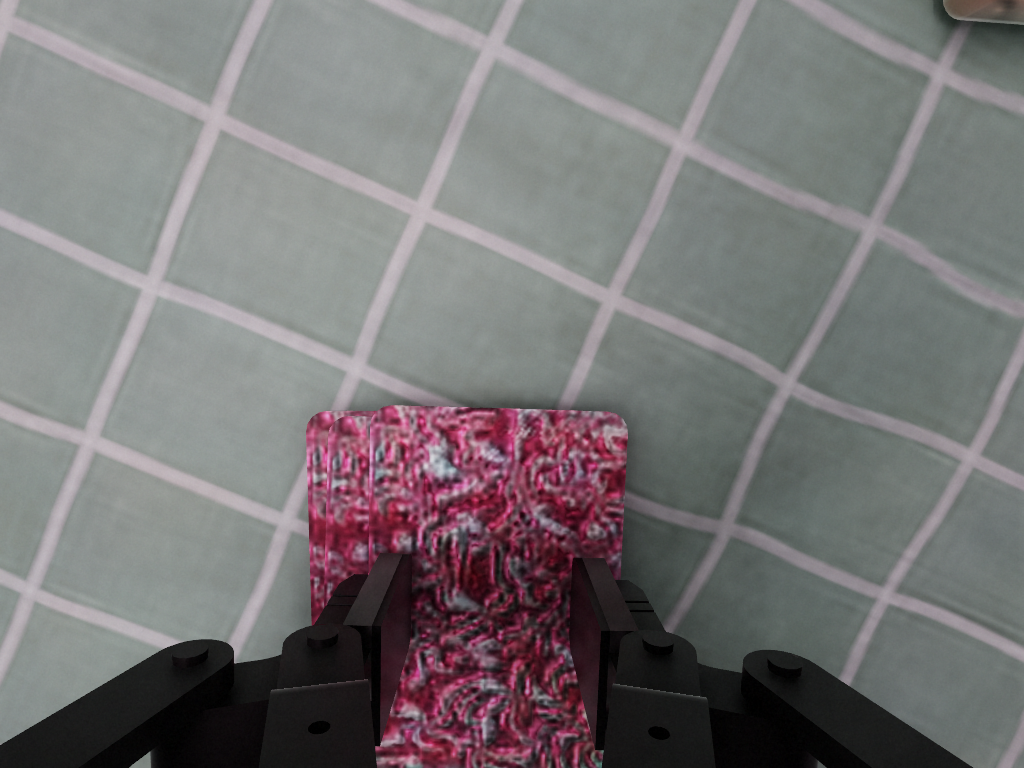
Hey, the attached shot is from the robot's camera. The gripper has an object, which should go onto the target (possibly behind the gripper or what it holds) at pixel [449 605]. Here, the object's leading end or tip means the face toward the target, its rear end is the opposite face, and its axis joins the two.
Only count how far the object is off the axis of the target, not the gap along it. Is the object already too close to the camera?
Yes
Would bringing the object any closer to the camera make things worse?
Yes
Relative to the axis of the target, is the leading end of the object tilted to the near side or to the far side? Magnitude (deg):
Far side, 1°
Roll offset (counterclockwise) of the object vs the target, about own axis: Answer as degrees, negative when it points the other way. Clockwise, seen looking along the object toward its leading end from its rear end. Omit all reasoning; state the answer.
2
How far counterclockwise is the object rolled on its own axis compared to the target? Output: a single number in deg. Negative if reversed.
2
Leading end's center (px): (448, 595)
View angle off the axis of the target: 25°
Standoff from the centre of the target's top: 1.6 mm
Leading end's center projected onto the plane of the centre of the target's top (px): (448, 592)
